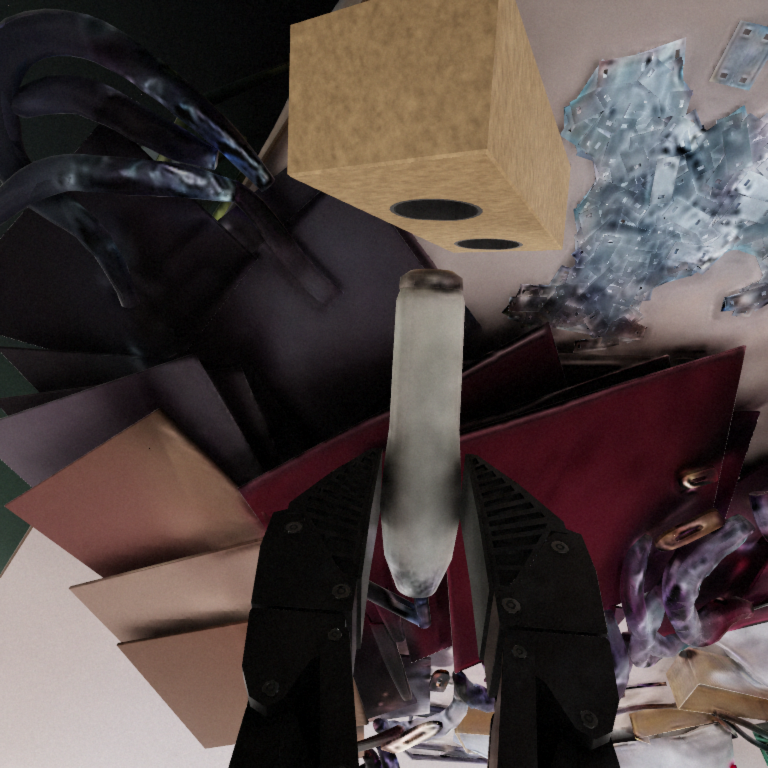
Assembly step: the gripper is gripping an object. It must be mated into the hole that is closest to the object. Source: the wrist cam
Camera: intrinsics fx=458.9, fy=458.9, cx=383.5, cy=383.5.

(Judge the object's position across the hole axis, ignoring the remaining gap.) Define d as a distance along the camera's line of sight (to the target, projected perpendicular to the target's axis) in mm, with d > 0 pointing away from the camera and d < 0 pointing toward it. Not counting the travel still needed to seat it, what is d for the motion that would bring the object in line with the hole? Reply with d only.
-6.6
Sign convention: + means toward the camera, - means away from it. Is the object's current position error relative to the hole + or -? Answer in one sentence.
The error is -.
